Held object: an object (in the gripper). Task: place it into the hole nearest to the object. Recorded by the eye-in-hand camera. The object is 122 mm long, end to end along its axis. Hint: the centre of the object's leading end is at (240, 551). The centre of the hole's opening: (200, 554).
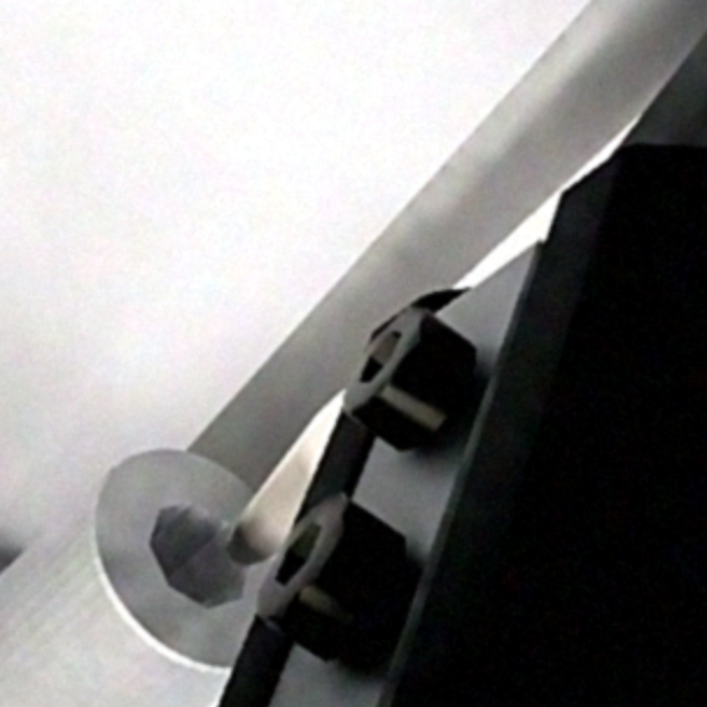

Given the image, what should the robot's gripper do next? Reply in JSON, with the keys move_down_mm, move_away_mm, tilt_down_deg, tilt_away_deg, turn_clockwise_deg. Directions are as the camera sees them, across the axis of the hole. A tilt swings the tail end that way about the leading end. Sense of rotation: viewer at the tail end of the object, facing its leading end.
{"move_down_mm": -2.0, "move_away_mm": -2.2, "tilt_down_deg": 1, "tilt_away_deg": 0, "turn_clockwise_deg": 0}
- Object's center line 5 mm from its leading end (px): (276, 519)
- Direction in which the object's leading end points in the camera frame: [-0.64, 0.63, 0.44]
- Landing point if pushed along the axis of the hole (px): (230, 560)
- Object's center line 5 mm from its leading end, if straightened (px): (277, 520)
